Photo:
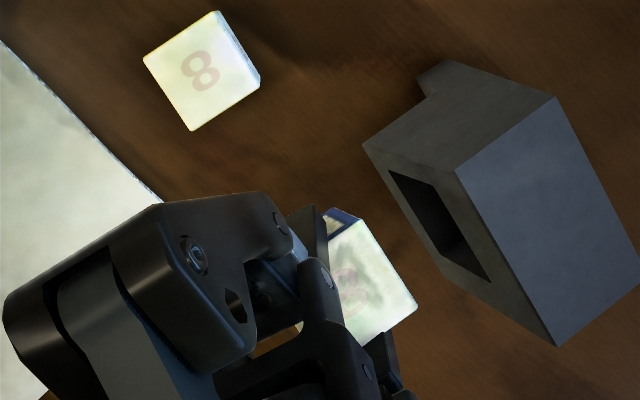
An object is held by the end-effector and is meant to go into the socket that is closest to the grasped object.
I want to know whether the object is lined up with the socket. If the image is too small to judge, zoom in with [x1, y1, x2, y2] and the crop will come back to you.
[250, 70, 500, 320]
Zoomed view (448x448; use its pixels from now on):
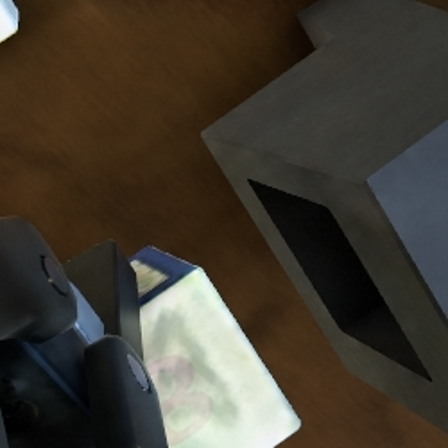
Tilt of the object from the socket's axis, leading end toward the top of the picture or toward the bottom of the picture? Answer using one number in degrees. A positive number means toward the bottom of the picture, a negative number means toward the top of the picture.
0.7
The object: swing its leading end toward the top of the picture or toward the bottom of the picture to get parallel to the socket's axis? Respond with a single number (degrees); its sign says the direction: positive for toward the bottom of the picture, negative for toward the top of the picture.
-0.7
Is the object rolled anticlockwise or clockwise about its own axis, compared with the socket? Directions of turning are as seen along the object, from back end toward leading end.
Anticlockwise
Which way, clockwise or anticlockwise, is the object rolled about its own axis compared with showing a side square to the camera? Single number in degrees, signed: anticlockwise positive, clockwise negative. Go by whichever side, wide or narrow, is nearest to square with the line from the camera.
-18.3
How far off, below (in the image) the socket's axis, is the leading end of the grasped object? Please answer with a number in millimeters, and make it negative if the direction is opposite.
-3.7
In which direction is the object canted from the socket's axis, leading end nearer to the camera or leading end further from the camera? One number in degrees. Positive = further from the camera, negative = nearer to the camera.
0.7
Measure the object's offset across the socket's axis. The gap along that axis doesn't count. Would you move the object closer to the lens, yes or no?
No
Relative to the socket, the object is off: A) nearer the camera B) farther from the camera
A
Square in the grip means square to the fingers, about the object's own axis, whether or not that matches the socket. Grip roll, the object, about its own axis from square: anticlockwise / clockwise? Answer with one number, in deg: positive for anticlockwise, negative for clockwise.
9.3
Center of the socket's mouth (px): (335, 275)
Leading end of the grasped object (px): (223, 329)
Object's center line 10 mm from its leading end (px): (172, 366)
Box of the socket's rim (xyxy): [245, 177, 435, 384]
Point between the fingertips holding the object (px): (124, 366)
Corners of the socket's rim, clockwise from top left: (245, 177), (328, 207), (435, 384), (340, 330)
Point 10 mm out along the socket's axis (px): (288, 310)
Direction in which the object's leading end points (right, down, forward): [0.81, -0.57, 0.13]
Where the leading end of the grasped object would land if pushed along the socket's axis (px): (333, 248)
